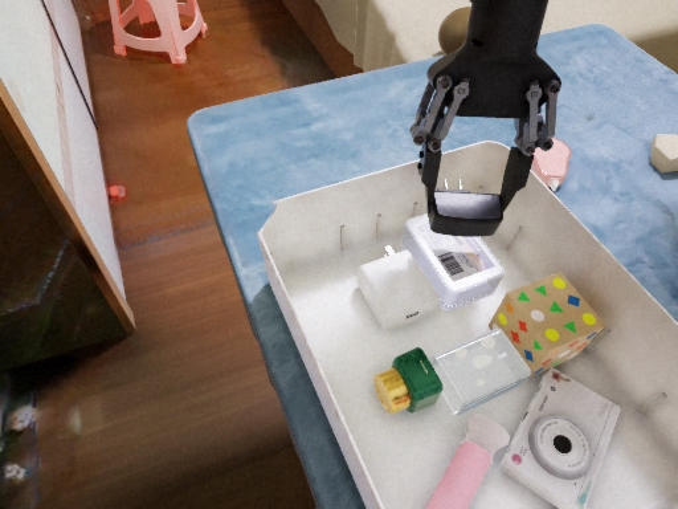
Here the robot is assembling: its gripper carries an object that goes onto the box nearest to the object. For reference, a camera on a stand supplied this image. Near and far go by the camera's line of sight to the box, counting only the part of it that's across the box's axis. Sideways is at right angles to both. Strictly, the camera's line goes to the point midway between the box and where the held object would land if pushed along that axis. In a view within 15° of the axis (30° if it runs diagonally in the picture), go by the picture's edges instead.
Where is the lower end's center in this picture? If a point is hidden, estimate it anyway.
(461, 222)
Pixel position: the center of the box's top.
(453, 245)
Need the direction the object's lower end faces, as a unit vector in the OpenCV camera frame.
[-0.05, 0.54, 0.84]
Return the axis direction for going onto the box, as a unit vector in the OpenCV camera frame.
[-0.04, 0.60, 0.80]
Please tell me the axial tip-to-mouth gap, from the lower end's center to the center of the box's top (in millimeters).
31.5
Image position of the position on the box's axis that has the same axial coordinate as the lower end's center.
(461, 223)
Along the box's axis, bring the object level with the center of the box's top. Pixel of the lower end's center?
(453, 245)
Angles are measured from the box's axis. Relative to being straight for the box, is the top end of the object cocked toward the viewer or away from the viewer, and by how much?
Toward the viewer, 4°
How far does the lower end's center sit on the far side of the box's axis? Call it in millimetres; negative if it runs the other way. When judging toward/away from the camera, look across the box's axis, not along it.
+0.3
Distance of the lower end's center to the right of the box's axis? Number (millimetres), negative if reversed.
-0.6
